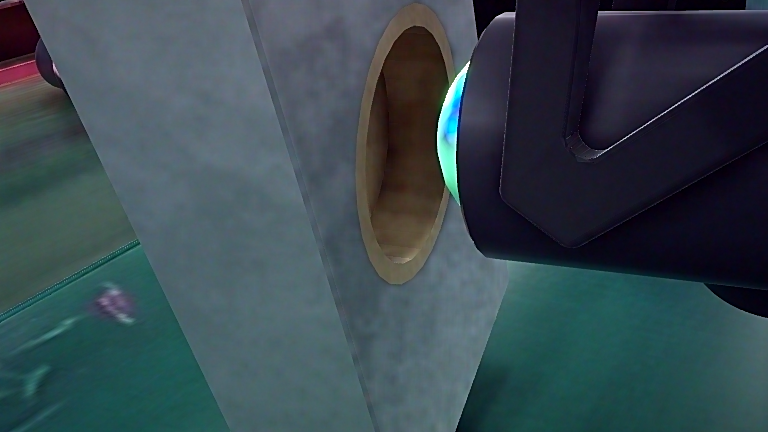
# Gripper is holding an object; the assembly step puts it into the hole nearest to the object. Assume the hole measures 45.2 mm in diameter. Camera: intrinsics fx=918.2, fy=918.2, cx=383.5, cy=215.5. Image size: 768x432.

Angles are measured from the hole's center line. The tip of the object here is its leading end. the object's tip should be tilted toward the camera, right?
yes

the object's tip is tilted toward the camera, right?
no

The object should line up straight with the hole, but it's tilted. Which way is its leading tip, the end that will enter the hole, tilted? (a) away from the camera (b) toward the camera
a

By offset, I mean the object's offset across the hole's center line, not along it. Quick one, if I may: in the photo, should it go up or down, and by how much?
Down, 2.7 mm

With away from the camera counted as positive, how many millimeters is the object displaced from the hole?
-2.2 mm
